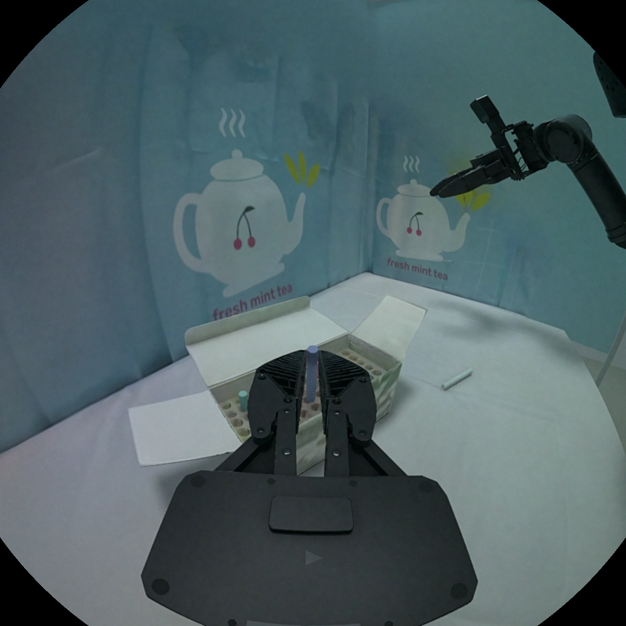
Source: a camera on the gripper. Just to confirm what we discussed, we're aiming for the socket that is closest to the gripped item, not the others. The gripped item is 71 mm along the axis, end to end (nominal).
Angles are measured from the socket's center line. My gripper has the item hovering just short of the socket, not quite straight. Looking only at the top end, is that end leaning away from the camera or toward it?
Toward the camera.
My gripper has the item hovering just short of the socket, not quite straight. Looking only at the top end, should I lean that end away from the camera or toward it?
Away from the camera.
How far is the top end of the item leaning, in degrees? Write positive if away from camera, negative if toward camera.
-16.5°
